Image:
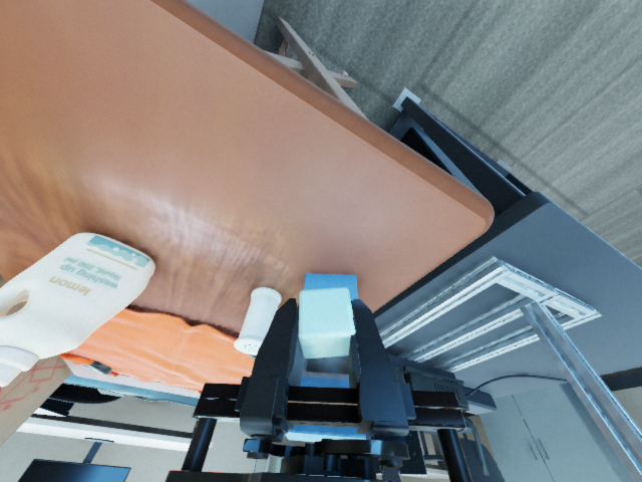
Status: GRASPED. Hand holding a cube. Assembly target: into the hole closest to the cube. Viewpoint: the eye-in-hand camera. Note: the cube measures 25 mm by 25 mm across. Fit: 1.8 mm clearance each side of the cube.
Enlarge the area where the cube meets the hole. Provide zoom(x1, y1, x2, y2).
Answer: zoom(250, 290, 390, 430)
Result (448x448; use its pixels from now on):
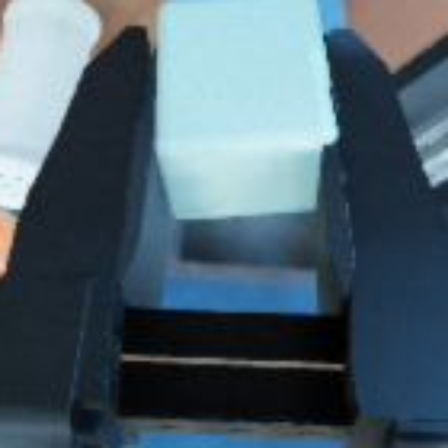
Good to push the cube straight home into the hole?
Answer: No. Roll the cube 7° clockwise, as seen from its rear end. Move the cube 4.5 mm away from the viewer. Then push it straight in.
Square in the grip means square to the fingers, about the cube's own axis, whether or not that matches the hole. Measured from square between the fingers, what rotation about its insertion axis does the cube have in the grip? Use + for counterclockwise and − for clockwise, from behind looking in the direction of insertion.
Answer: 5°
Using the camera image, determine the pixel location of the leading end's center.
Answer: (245, 139)
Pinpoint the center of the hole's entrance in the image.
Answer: (250, 186)
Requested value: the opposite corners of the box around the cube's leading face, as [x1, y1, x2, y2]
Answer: [172, 66, 330, 224]
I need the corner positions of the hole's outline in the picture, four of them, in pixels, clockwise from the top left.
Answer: (187, 114), (320, 121), (324, 270), (170, 261)
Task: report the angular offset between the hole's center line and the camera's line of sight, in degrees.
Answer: 22
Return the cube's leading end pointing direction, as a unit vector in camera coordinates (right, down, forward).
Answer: [0.04, 0.73, 0.68]
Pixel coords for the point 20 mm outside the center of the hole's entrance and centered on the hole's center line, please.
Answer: (249, 139)
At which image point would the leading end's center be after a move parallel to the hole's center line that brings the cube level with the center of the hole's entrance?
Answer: (247, 210)
